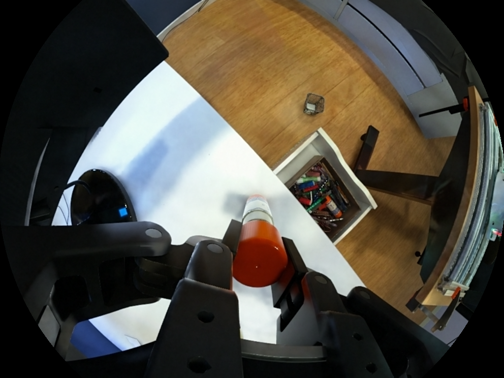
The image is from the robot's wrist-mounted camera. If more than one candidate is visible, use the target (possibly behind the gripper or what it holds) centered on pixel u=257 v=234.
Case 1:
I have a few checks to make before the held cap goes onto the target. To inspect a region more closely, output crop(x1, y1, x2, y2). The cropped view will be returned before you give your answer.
crop(220, 180, 320, 280)
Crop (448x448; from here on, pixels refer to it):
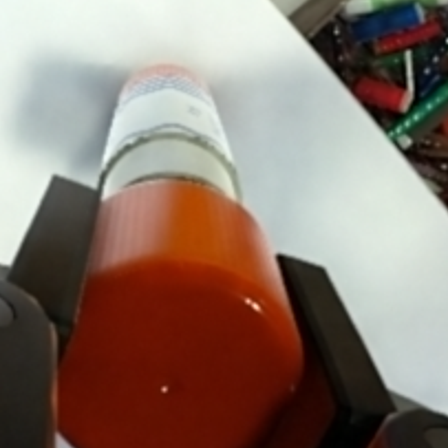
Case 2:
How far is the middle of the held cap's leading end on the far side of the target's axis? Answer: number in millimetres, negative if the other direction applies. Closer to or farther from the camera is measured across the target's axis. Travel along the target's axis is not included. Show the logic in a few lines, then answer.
Leading end at [167, 281], target at [169, 242]
Gap along the axis ≈ 24.1 mm
Pushed straight on, it lands at [166, 216]
Its miss has a component of 26.4 px towards the camera
Scale that way ≈ 5.98 px/mm
Offset = 26.4 / 5.98 = 4.4 mm
Answer: -4.4
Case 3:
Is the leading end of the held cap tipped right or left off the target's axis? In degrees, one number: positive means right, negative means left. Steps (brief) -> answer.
Leading end at [167, 281]
20 mm back along its center line: [168, 362]
If it were straight, that would be at [169, 361]
The difference has a component of 0.8 px left
At about 9.87 px/mm, that's 0.8 / 9.87 = 0.1 mm
Its tail end leans asin(0.1 / 20) = 0° that way
Answer: 0
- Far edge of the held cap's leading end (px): [170, 372]
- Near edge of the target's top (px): [167, 170]
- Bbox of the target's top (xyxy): [94, 170, 245, 309]
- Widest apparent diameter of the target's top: 151 px
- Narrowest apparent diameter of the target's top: 137 px
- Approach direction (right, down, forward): [0.02, -0.12, 0.99]
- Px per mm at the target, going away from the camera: 5.9
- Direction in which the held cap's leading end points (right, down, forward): [0.02, -0.13, 0.99]
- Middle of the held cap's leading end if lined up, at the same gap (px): [172, 312]
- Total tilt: 0°
